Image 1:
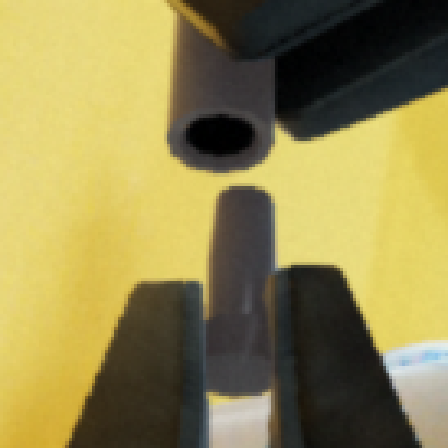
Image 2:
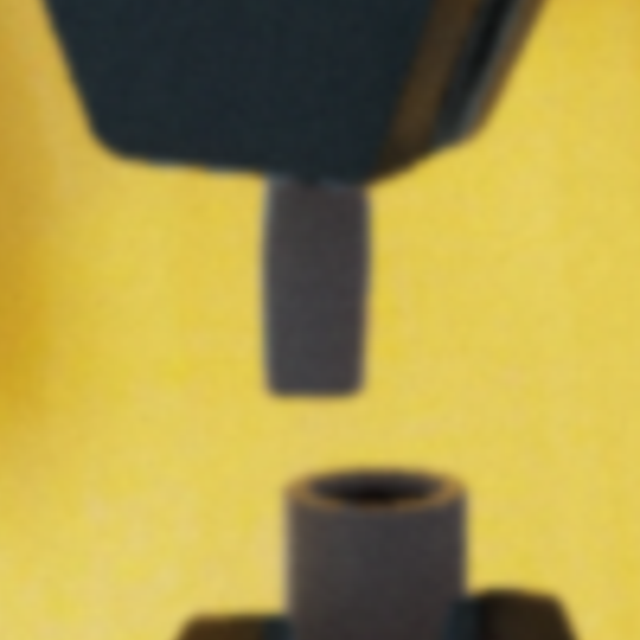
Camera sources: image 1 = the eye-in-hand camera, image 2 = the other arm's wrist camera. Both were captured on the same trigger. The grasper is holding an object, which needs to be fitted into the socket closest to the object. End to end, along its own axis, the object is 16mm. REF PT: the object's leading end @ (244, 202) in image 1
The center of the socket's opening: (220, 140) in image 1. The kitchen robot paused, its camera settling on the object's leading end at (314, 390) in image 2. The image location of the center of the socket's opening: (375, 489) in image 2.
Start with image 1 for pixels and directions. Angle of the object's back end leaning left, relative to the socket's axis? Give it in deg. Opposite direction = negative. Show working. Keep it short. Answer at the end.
Leading end at (244, 202)
10 mm back along its center line: (239, 307)
If it were straight, that would be at (239, 307)
The difference has a component of 0.7 px right
At about 13.91 px/mm, that's 0.7 / 13.91 = 0.1 mm
Its back end leans asin(0.1 / 10) = 1° that way, so its leading end points left
Final answer: -1

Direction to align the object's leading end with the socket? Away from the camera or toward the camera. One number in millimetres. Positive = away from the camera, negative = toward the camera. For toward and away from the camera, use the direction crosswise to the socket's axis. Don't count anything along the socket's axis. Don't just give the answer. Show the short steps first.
Image 1: leading end at (244, 202), socket at (220, 140)
Image 2: leading end at (314, 390), socket at (375, 489)
Let g be the gap along the axis, d the offset away from image 1's camera, and s the offset to the right in image 1
s ≈ 2.1 mm
In image 1 it looks 4.8 mm out along the axis: 0.76 g + 0.65 d - 0.01 s = 4.8
In image 2 it looks -2.8 mm across the axis (right is positive): -0.89 d - 0.46 s = -2.8
Solving: g = 4.6 mm, d = 2.1 mm
Final answer: -2.1
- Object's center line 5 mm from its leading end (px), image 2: (315, 279)
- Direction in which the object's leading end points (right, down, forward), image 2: [-0.01, 1.00, -0.07]
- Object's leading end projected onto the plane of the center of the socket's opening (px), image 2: (312, 492)
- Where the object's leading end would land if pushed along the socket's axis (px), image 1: (246, 158)
